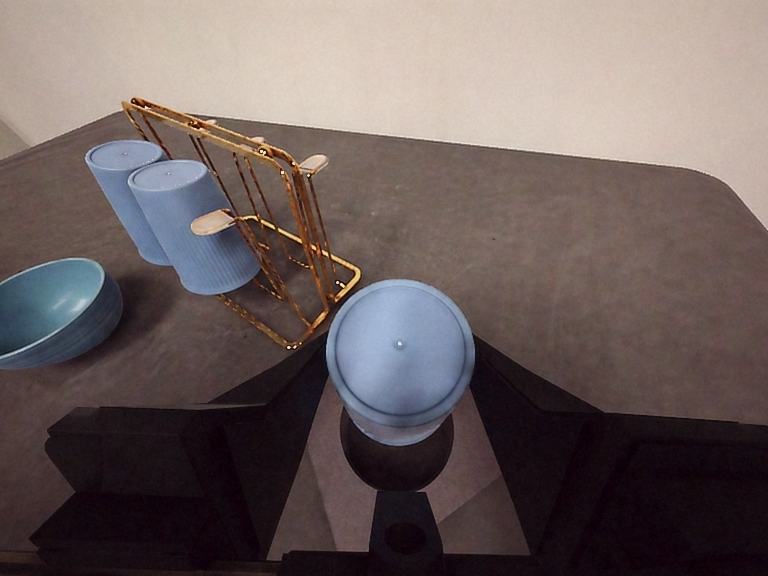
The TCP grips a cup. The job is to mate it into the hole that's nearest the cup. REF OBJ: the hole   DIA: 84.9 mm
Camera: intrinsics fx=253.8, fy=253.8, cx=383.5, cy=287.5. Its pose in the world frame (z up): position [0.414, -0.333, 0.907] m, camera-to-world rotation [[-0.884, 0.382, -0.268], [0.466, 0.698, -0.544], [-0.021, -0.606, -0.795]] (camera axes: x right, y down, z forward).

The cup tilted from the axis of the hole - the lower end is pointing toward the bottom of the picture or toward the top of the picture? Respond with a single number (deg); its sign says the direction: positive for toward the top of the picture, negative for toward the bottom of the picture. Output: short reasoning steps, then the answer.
Lower end at [396, 380]
50 mm back along its center line: [397, 369]
If it were straight, that would be at [398, 354]
The difference has a component of 14.7 px toward the bottom of the picture
At about 1.64 px/mm, that's 14.7 / 1.64 = 9.0 mm
Its top leans asin(9.0 / 50) = 10° that way, so its lower end points toward the top of the picture
=> 10
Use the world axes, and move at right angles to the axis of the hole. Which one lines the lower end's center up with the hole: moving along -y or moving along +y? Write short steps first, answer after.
Move right ≈ -0.9 mm, along [-0.88, 0.47, 0.00]
Move toward the bottom of the picture ≈ 25.2 mm, along [0.47, 0.88, 0.00]
y: -0.9 × 0.47 + 25.2 × 0.88 = 21.8 mm
=> +y
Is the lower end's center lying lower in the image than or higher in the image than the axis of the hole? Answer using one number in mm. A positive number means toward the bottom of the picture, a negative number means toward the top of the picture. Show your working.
Lower end at [396, 380], hole at [396, 421]
Gap along the axis ≈ 16.9 mm
Pushed straight in, it lands at [396, 387]
Its miss has a component of 34.5 px toward the top of the picture
Scale that way ≈ 1.37 px/mm
Offset = 34.5 / 1.37 = 25.2 mm
=> -25.2
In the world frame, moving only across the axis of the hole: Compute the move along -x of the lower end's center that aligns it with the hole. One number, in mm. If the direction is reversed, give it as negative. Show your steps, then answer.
Move right ≈ -0.9 mm, along [-0.88, 0.47, 0.00]
Move toward the bottom of the picture ≈ 25.2 mm, along [0.47, 0.88, 0.00]
x: -0.9 × -0.88 + 25.2 × 0.47 = 12.6 mm
=> -12.6
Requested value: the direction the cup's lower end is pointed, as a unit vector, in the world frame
[-0.10, -0.15, -0.98]
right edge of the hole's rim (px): [453, 421]
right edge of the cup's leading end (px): [452, 380]
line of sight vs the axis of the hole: 10°
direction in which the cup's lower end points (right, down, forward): [0.04, 0.45, 0.89]
